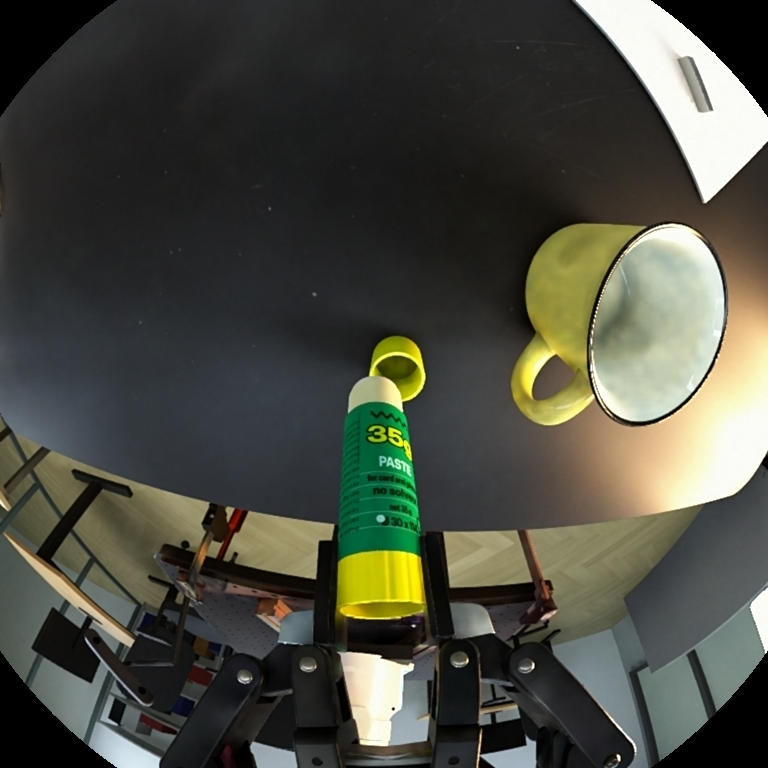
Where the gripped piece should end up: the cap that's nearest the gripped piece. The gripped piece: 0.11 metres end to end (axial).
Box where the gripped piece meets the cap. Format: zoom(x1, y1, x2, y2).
zoom(200, 300, 480, 580)
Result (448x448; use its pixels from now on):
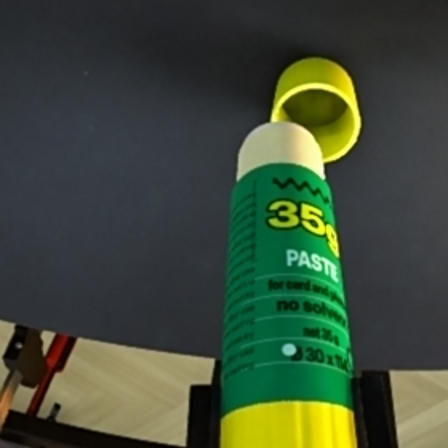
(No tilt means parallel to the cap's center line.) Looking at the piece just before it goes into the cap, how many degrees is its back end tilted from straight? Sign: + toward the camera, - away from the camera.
-10°
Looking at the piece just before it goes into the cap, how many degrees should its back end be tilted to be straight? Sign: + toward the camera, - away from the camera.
+10°
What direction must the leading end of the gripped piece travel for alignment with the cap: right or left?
right
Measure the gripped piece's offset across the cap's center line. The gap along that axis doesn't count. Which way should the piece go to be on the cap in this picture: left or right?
right
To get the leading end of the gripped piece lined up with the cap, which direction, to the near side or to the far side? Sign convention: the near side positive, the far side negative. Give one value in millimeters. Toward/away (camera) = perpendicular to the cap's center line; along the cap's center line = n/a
6
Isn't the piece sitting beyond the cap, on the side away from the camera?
Yes
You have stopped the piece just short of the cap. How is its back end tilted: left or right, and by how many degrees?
Right, 4°
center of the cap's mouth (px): (315, 124)
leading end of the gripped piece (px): (279, 150)
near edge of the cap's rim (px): (317, 87)
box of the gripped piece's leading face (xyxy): [242, 120, 316, 177]
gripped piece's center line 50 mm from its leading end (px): (283, 269)
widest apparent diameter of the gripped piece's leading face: 74 px
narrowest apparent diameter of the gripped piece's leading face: 57 px
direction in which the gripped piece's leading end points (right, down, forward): [-0.04, -0.61, 0.79]
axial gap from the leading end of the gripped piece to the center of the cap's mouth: 9 mm
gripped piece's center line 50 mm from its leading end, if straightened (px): (268, 246)
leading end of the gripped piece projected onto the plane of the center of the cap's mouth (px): (281, 137)
